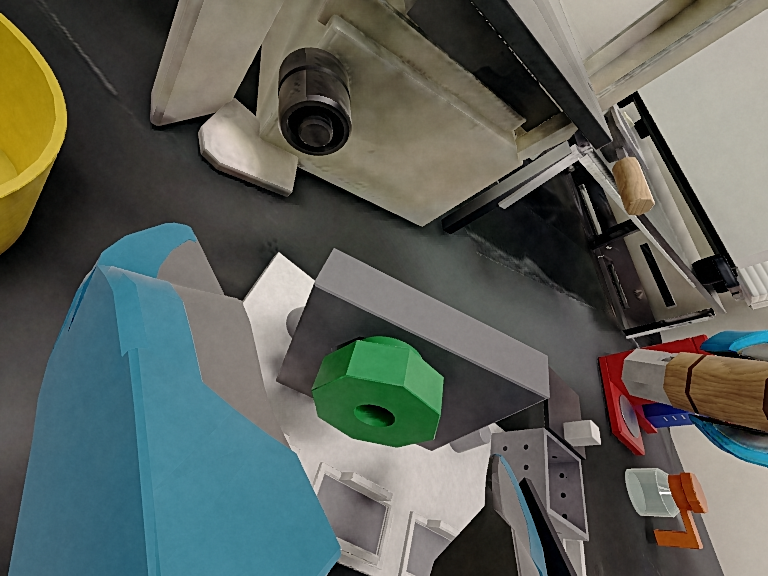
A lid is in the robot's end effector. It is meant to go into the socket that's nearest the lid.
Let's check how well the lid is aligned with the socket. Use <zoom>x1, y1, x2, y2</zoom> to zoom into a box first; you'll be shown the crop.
<zoom>300, 230, 550, 480</zoom>
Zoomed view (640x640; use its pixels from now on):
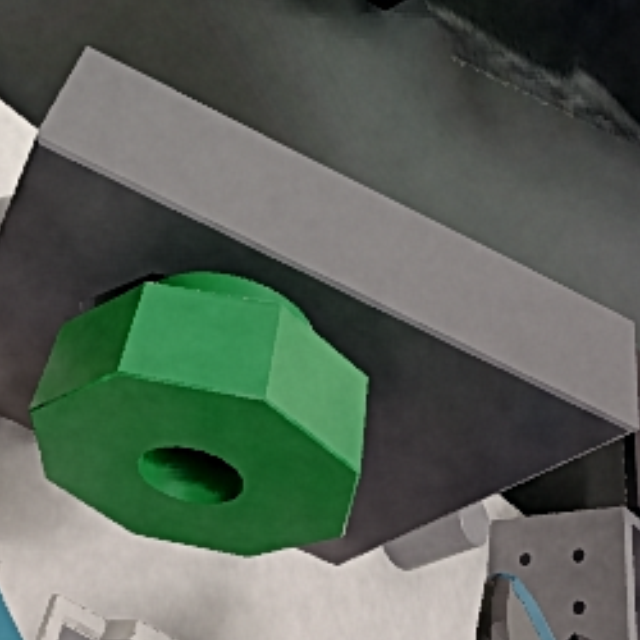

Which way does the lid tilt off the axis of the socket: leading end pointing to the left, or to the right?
left

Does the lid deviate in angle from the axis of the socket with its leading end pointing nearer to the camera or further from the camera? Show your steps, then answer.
If it were straight, the lid would be seen about 59° from end-on
It's seen about 54° from end-on
Its rear end leans 59 - 54 = 5° nearer to the camera, so its leading end points further from the camera
Answer: further

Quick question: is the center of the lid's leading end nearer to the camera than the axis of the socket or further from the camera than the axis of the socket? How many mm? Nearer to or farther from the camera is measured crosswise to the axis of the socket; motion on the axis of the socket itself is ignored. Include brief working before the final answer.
Leading end at (222, 333), socket at (214, 365)
Gap along the axis ≈ 4.4 mm
Pushed straight in, it lands at (230, 309)
Its miss has a component of 58.8 px nearer to the camera
Scale that way ≈ 3.22 px/mm
Offset = 58.8 / 3.22 = 18.3 mm
Answer: 18.3 mm nearer

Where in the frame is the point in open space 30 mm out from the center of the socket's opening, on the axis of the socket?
(158, 543)

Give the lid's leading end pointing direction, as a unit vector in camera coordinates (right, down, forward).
[0.19, -0.66, 0.73]

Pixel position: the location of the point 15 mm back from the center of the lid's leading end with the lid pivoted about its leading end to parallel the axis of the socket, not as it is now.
(194, 424)
